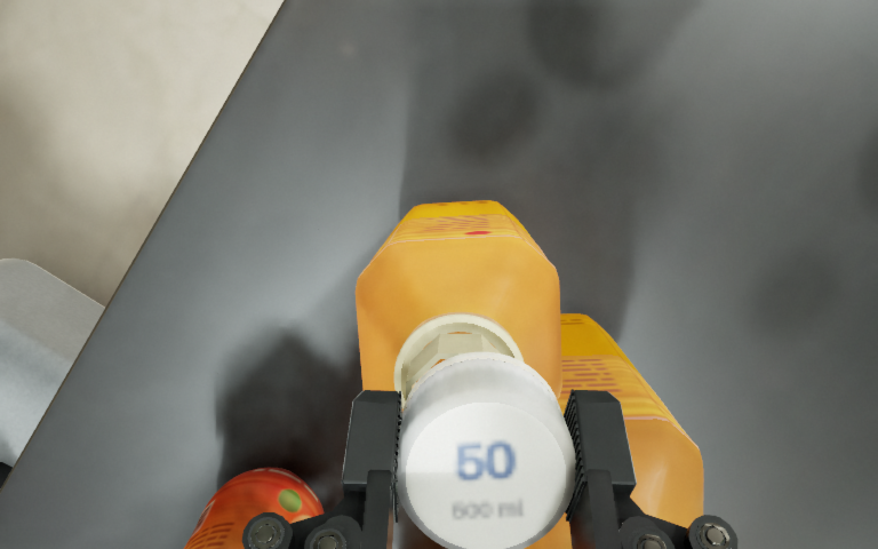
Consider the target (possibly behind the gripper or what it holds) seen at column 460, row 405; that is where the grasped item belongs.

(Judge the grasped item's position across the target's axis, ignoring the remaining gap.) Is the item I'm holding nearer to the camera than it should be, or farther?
It's nearer than it should be.
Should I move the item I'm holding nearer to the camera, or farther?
I should move it farther.
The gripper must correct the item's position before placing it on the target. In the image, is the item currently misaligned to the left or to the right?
To the right
